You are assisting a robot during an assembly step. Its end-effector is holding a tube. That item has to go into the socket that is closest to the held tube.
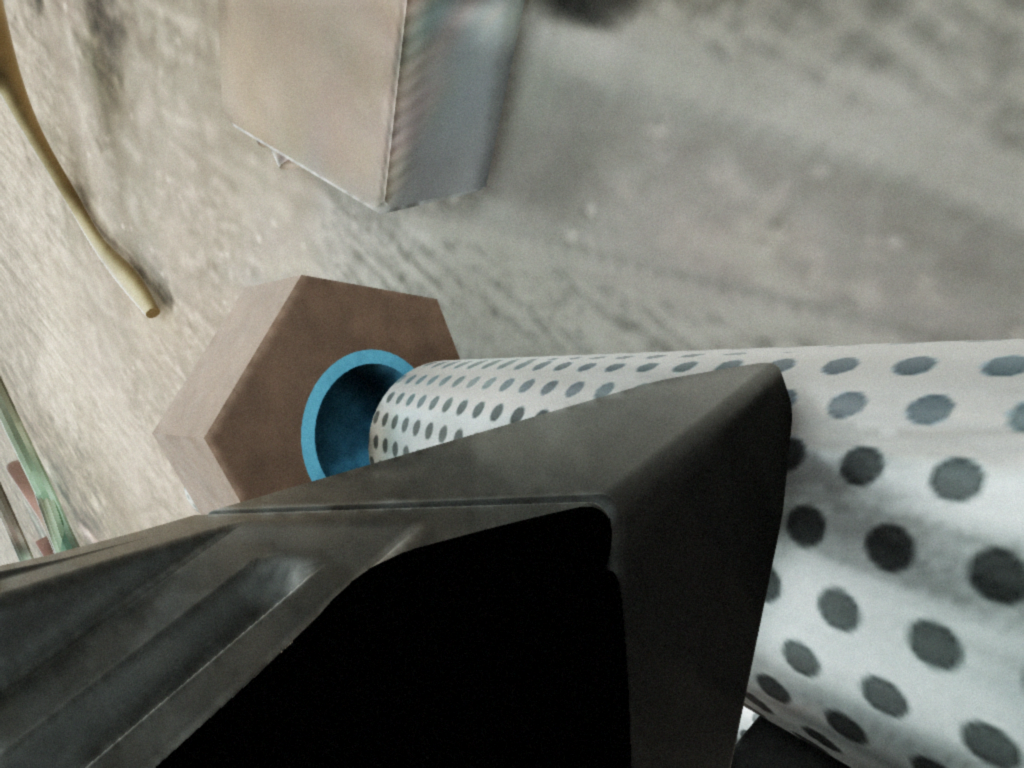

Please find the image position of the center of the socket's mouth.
(375, 432)
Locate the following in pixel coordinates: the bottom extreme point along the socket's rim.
(369, 502)
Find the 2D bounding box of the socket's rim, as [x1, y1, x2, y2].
[314, 363, 426, 501]
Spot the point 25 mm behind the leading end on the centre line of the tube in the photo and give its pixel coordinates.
(509, 457)
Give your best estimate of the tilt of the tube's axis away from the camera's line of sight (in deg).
24.6
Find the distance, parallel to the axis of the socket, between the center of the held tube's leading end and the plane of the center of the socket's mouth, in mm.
34.0 mm
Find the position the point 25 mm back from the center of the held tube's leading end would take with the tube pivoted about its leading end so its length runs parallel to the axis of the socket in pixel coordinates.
(548, 448)
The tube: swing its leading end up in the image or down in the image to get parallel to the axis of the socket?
down
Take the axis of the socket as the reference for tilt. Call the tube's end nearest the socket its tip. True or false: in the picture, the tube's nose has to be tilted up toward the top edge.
False
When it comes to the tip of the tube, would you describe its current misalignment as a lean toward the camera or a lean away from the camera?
Away
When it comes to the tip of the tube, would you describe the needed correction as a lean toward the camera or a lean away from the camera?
Toward
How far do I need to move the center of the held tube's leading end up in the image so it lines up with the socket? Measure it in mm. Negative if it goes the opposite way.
1.2
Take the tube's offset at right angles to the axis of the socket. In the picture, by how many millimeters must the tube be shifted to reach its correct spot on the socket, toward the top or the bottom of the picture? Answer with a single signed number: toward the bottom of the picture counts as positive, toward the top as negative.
-1.2 mm
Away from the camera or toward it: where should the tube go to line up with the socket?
Away from it
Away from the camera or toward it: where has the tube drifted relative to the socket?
Toward it
